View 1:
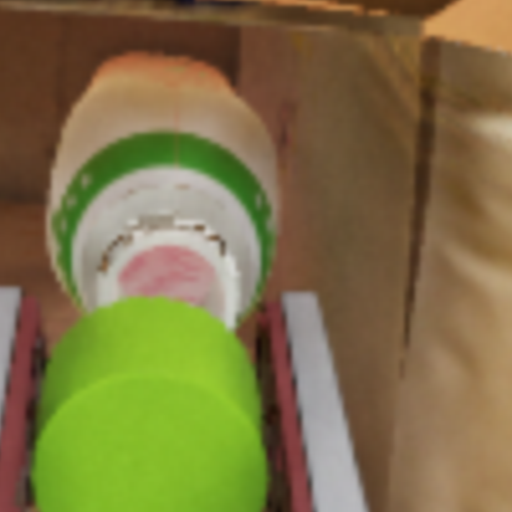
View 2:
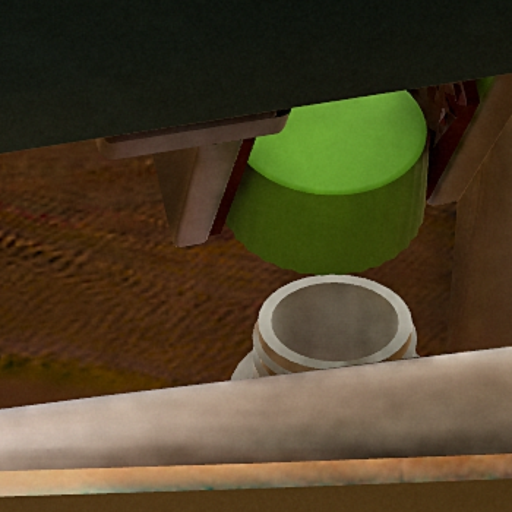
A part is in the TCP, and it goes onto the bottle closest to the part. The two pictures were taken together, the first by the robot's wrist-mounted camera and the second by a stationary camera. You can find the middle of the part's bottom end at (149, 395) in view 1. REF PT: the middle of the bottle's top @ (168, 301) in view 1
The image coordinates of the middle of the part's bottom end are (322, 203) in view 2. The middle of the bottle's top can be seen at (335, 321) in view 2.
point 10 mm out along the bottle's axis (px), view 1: (169, 325)
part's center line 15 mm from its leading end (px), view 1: (150, 472)
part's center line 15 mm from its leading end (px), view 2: (328, 131)
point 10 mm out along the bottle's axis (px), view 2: (335, 271)
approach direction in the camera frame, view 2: [0.01, 0.76, 0.65]
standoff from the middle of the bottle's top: 26.4 mm
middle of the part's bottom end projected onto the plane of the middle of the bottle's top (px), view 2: (320, 336)
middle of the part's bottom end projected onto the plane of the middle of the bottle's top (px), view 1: (149, 319)
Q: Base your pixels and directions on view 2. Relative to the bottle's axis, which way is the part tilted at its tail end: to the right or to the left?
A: right
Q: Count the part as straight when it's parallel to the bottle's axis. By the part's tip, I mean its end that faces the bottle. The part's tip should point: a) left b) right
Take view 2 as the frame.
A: b
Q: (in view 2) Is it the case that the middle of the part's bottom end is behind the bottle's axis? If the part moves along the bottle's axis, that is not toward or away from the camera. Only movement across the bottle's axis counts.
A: no
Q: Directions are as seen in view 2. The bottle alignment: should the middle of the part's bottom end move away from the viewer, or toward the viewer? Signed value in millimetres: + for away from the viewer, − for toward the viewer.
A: 4.1
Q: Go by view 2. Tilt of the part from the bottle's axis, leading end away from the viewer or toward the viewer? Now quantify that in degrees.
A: away, 7.7 degrees
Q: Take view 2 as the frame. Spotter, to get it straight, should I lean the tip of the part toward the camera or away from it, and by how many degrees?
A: Toward the camera, 7.7°
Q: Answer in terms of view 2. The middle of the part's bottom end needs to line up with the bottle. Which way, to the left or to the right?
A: right
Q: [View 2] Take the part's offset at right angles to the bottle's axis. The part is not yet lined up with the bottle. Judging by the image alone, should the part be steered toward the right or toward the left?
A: Toward the right
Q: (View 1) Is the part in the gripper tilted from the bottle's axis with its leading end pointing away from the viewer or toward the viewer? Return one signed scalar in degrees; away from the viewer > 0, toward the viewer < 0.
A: -8.1
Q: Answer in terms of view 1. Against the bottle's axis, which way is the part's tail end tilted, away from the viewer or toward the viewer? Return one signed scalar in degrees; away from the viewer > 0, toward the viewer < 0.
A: 8.1
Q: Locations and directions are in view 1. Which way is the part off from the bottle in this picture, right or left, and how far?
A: Left, 3.5 mm
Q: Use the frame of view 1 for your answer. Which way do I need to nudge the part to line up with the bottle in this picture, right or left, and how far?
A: Right, 3.5 mm
